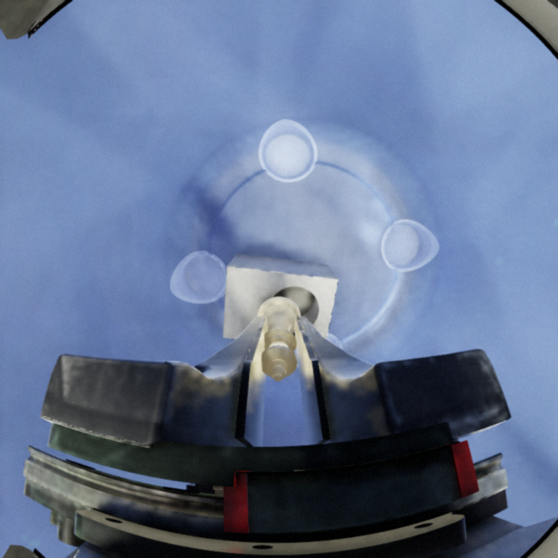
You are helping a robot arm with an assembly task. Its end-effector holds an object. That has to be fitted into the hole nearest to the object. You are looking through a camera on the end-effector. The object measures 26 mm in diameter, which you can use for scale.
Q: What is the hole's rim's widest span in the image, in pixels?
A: 50

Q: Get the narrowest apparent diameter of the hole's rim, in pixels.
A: 46

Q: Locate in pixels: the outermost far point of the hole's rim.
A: (294, 332)

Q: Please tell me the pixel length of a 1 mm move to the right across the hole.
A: 1.6

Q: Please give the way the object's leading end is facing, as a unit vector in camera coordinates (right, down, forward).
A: [0.01, -0.29, 0.96]

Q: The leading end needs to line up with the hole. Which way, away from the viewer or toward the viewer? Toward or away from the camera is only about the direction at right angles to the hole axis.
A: toward

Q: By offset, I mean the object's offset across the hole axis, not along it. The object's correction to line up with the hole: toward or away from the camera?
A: Toward

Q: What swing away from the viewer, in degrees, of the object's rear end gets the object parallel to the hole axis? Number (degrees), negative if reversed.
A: -1

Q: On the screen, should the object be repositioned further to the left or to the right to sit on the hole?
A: It should be repositioned further to the right.
